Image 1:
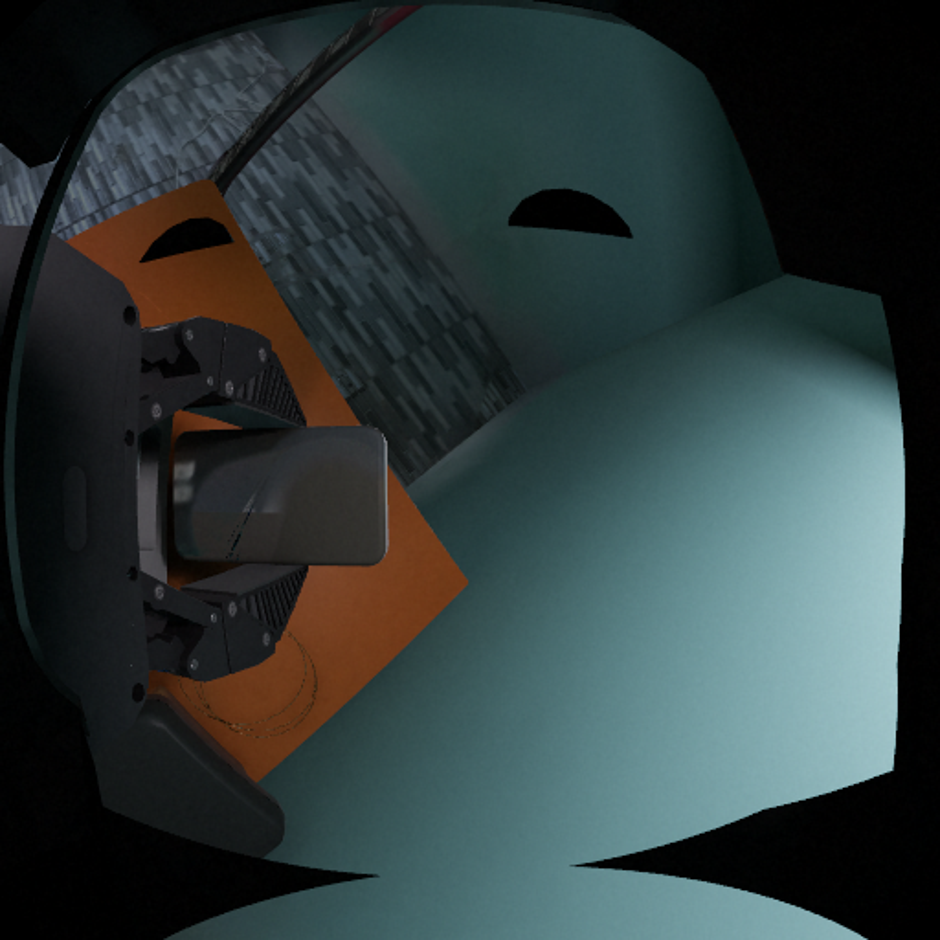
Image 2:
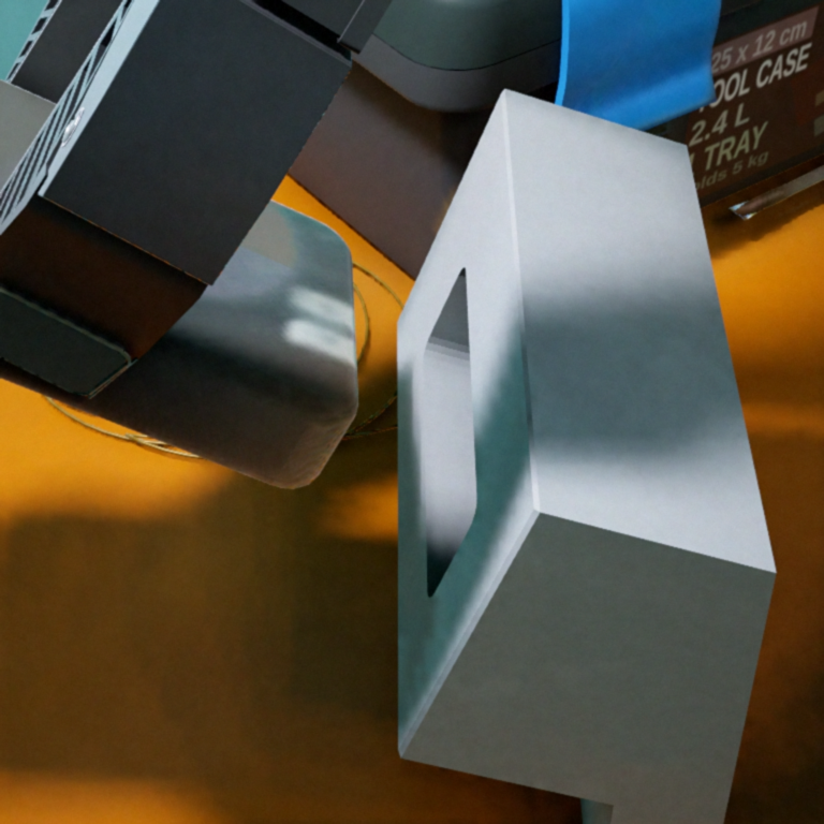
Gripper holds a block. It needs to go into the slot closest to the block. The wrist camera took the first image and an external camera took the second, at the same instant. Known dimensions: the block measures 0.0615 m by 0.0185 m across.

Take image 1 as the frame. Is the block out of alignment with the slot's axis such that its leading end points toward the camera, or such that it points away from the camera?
Away
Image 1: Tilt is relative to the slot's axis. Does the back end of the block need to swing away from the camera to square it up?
Yes
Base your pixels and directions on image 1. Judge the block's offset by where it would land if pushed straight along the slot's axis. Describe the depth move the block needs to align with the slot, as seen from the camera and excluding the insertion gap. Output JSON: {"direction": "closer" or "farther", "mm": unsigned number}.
{"direction": "farther", "mm": 3}
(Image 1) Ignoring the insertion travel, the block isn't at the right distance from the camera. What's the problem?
It's too close to the camera.
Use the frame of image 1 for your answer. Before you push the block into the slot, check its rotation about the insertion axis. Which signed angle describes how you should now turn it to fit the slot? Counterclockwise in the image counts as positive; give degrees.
-7.3°
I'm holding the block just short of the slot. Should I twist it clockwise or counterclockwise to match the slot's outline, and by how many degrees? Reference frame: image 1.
Clockwise, 7.3 degrees.
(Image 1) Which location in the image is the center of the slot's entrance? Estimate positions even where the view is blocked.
[148, 485]
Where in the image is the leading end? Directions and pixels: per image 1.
[180, 495]
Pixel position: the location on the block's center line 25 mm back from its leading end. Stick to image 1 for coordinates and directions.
[223, 495]
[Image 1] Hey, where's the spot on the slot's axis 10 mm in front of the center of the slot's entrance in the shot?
[164, 485]
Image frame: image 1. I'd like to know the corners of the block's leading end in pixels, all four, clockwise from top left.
[172, 437], [190, 441], [190, 548], [173, 553]
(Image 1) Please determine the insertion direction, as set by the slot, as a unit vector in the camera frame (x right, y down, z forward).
[-0.97, 0.00, -0.25]
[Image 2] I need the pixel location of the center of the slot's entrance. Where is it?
[447, 423]
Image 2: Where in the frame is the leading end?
[336, 361]
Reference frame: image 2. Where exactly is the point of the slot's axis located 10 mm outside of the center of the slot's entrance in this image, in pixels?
[392, 409]
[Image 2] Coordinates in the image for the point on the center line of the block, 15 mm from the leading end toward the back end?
[257, 328]
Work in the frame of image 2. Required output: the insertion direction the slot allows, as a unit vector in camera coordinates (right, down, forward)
[0.94, 0.25, 0.23]
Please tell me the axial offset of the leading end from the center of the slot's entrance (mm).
21
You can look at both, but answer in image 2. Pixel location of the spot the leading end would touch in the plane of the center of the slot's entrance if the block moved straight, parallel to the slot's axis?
[452, 393]
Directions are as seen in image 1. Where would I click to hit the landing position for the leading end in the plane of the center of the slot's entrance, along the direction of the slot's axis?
[145, 495]
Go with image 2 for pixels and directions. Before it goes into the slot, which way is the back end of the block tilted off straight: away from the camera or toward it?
The back end is tilted 4.4° toward the camera.
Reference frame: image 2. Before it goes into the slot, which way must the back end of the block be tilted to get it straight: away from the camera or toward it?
The back end must be tilted 4.4° away from the camera.
